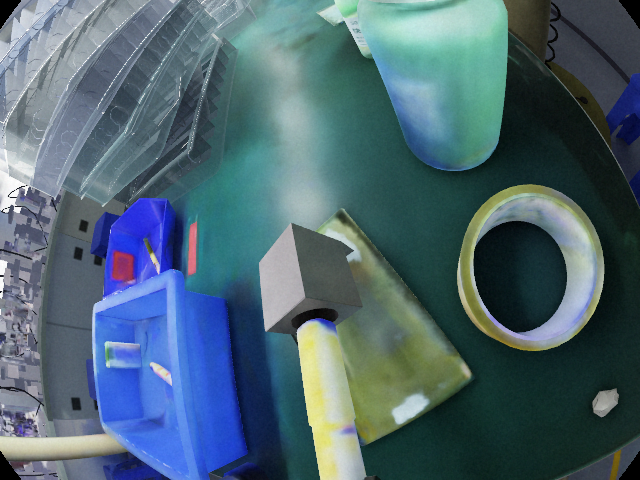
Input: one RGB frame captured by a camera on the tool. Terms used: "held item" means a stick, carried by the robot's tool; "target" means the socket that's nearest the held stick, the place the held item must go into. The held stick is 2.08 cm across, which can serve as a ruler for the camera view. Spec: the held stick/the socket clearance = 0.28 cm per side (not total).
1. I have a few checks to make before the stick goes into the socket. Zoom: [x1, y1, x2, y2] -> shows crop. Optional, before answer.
[250, 290, 430, 470]
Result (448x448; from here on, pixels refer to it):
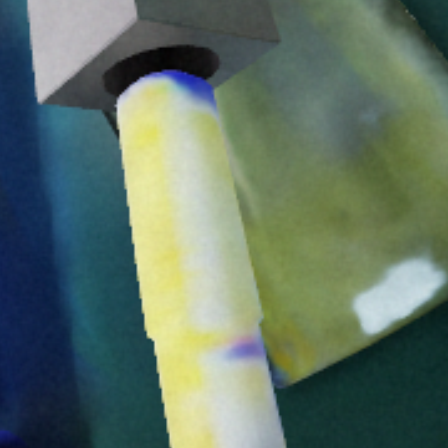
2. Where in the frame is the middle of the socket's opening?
[161, 74]
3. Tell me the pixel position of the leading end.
[163, 89]
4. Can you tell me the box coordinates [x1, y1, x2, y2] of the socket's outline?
[100, 45, 220, 98]
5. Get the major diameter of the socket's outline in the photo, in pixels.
122
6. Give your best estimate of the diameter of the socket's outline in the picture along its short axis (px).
49
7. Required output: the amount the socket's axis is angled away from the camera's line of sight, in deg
66
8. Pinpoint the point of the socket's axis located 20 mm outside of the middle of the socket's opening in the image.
[180, 158]
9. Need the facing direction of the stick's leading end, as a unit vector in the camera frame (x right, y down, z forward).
[-0.15, -0.65, 0.75]
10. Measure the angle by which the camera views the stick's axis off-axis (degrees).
60
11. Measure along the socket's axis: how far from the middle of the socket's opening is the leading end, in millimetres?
3 mm
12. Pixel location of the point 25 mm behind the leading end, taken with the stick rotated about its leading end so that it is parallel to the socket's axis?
[187, 197]
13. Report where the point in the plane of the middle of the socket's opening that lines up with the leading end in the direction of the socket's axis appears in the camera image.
[160, 75]
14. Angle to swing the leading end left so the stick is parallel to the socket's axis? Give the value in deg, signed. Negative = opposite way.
+2
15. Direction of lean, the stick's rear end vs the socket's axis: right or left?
left
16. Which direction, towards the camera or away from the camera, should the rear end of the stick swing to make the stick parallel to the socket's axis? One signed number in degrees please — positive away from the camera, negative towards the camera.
+8
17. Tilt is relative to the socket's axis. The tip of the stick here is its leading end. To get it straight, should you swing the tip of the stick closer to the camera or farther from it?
closer
